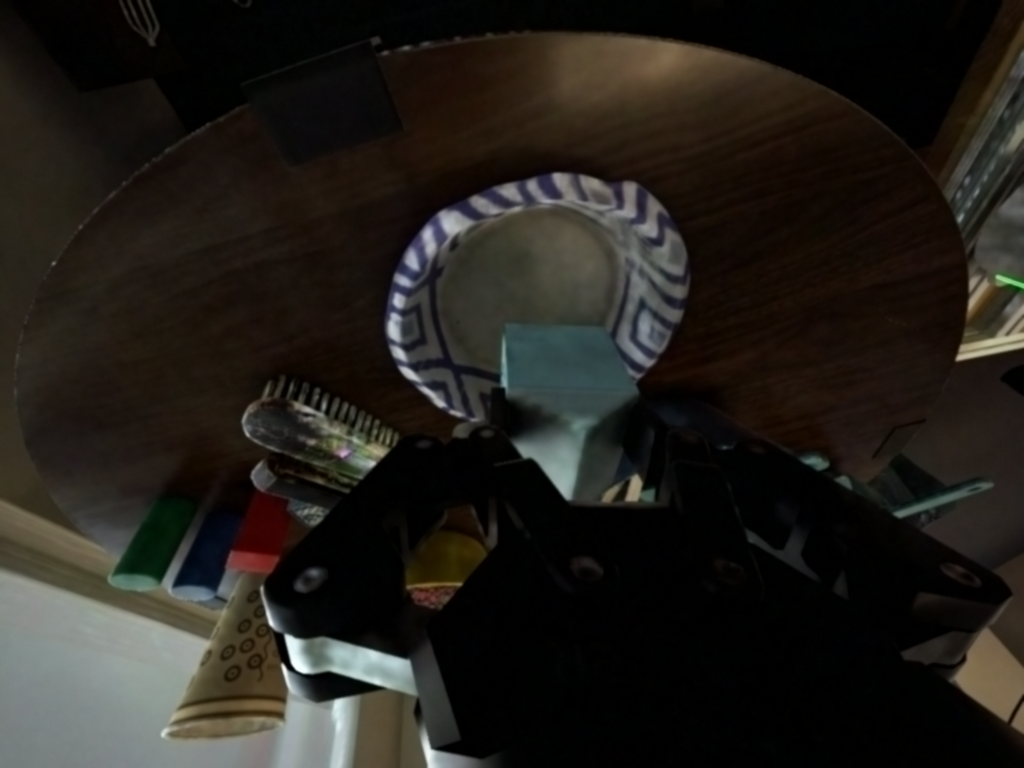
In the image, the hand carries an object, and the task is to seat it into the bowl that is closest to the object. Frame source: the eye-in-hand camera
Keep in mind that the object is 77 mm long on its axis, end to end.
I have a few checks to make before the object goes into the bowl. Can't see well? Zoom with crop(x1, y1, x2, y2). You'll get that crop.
crop(260, 130, 720, 590)
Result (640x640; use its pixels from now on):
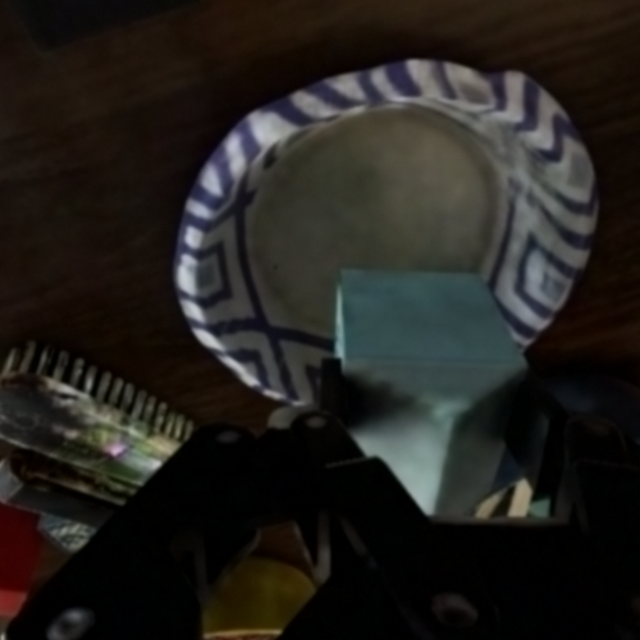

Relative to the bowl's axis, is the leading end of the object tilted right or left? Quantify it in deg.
3 degrees right

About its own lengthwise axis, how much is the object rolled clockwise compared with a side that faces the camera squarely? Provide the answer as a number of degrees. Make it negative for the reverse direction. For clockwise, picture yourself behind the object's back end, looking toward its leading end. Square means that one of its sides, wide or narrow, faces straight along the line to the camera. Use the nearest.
+15

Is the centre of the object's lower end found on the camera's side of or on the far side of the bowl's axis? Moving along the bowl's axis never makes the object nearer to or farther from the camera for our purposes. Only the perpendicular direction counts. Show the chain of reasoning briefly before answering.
Leading end at (402, 330), bowl at (391, 281)
Gap along the axis ≈ 6.1 mm
Pushed straight in, it lands at (399, 319)
Its miss has a component of 38.5 px away from the camera
Scale that way ≈ 2.08 px/mm
Offset = 38.5 / 2.08 = 18.5 mm
Final answer: Far side

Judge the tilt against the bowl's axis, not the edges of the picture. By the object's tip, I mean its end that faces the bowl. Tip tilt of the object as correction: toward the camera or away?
As correction, the tip should be tilted 8° toward the camera.

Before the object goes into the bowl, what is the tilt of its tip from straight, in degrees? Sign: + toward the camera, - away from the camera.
-8°
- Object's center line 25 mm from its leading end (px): (411, 371)
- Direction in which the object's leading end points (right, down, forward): [-0.04, -0.59, 0.80]
